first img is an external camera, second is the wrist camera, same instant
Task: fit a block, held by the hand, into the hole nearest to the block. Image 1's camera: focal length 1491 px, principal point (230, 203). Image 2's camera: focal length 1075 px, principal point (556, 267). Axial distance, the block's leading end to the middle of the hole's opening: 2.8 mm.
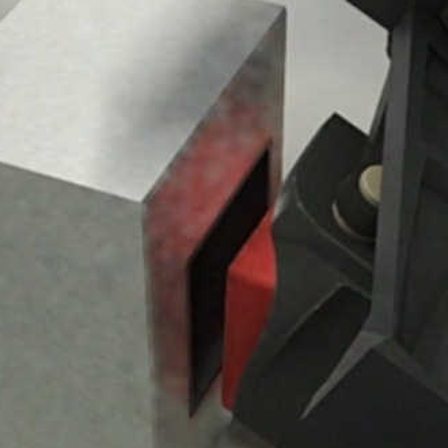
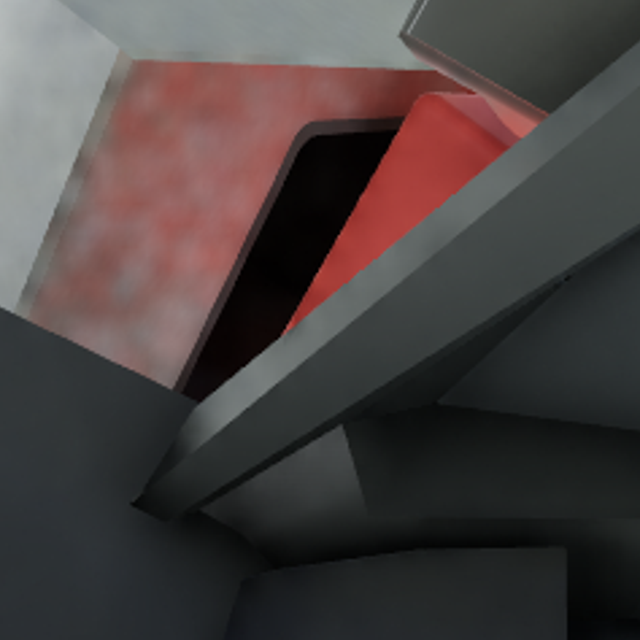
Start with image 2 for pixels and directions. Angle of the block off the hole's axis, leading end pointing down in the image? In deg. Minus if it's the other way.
-1

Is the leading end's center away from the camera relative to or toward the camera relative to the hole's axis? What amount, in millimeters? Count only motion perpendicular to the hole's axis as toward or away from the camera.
4 mm away

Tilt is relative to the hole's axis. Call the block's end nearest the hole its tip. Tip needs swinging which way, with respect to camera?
Away from the camera.

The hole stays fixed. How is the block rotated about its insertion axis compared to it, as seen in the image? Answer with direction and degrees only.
clockwise 2 degrees
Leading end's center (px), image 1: (258, 285)
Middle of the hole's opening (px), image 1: (230, 277)
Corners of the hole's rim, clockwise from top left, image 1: (269, 145), (265, 289), (192, 410), (189, 264)
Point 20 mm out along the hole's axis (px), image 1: (328, 307)
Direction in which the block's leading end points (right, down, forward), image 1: [-0.91, -0.29, 0.30]
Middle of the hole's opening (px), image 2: (340, 260)
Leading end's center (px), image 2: (419, 215)
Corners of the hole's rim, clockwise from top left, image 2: (306, 135), (485, 124), (363, 346), (165, 424)
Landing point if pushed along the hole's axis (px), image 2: (401, 201)
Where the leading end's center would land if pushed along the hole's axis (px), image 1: (245, 281)
